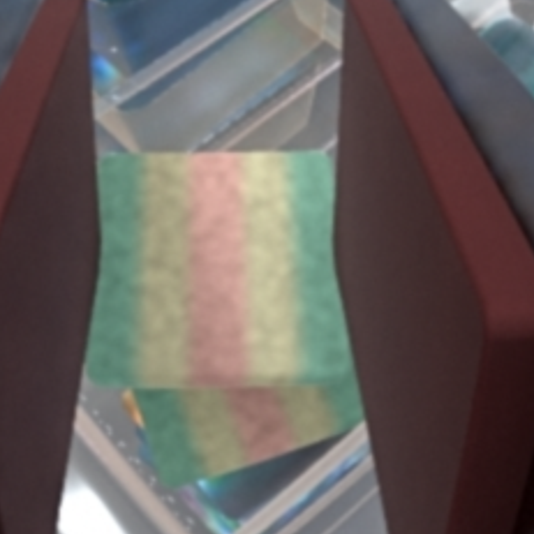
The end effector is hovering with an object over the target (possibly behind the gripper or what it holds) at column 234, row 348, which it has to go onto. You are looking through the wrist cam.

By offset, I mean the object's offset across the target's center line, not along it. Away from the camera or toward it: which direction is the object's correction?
Toward the camera.
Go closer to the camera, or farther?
Closer.
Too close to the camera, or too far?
Too far.
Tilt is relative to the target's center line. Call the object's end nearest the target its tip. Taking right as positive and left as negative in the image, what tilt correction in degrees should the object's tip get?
5°
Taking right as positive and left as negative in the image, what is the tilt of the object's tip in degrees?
-5°
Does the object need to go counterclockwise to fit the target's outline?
Yes
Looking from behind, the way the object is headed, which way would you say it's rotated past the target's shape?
Clockwise.
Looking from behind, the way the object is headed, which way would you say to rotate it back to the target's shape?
Counterclockwise.
